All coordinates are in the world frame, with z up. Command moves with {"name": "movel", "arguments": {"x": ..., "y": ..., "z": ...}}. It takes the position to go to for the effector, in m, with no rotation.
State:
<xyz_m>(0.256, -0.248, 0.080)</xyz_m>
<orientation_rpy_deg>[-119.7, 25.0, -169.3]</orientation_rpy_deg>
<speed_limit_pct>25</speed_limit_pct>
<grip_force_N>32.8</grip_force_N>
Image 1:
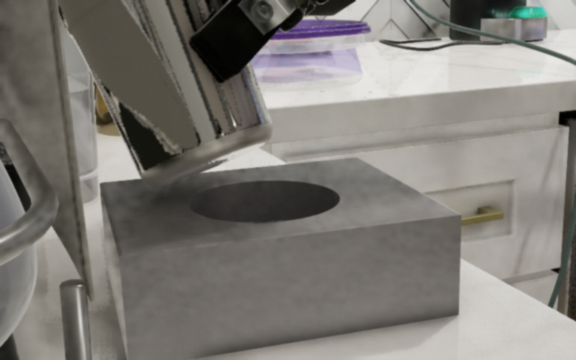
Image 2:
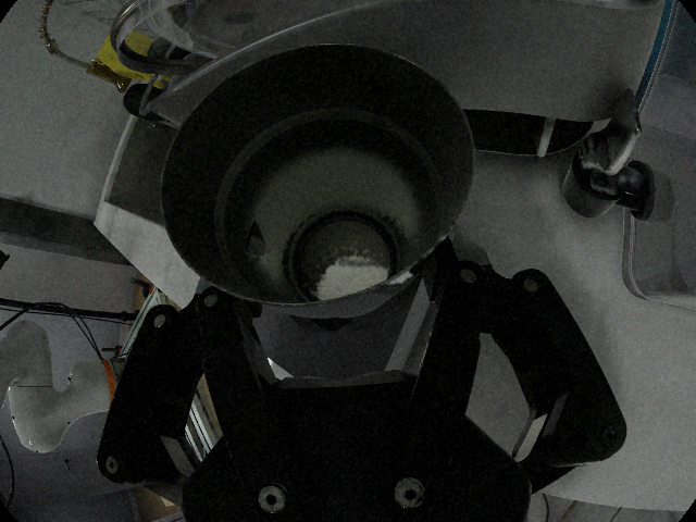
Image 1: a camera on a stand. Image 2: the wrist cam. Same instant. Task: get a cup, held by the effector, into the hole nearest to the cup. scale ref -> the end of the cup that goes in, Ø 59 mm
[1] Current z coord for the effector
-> 0.080

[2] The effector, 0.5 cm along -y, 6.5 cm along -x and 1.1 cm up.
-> {"name": "movel", "arguments": {"x": 0.191, "y": -0.253, "z": 0.091}}

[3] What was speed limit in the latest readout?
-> 25%
